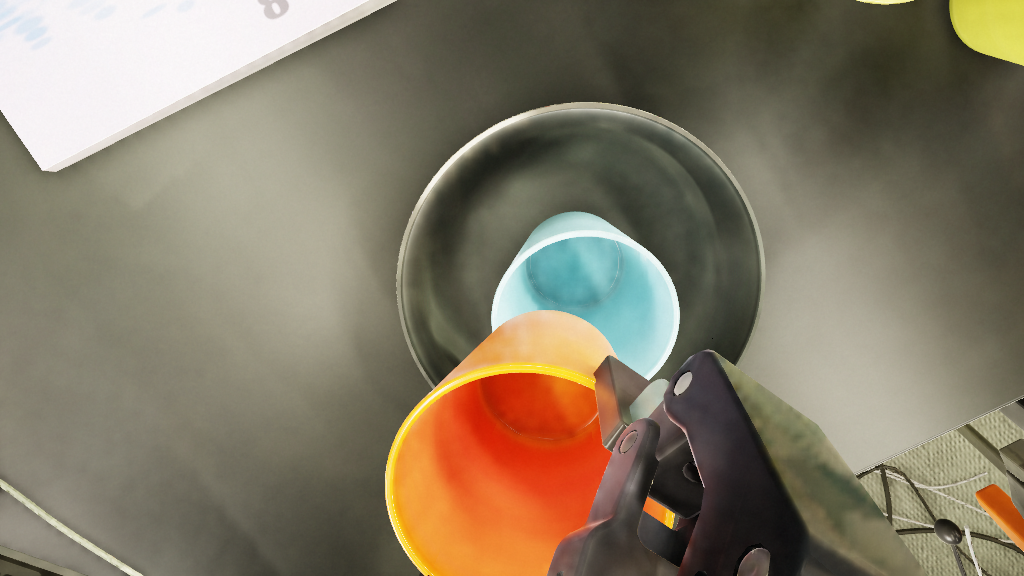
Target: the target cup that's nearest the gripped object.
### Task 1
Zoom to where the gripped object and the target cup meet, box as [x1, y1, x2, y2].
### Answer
[230, 46, 760, 576]
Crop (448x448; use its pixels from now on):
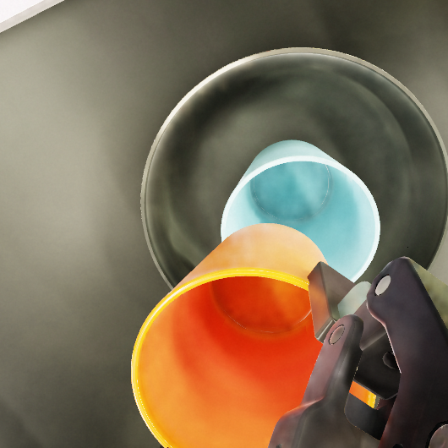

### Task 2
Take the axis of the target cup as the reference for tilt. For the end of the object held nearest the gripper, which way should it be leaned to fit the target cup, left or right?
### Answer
right

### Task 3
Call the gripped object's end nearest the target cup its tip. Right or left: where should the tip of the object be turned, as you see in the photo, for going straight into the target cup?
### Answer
left

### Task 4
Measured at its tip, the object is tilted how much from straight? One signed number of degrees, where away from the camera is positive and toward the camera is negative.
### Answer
+4°

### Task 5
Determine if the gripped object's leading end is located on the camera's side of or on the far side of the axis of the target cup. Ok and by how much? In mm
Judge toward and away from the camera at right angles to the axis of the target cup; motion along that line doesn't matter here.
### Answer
Far side, 8.6 mm
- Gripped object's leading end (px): [268, 280]
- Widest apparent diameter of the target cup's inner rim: 150 px
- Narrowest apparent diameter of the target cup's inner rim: 137 px
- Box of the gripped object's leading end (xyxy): [208, 222, 329, 334]
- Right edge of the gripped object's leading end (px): [329, 275]
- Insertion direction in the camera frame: [0.03, -0.33, 0.94]
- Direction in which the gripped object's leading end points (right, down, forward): [0.11, -0.27, 0.96]
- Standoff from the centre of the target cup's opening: 30.4 mm
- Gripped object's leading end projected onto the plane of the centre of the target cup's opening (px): [267, 252]
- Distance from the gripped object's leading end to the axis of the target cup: 19.3 mm
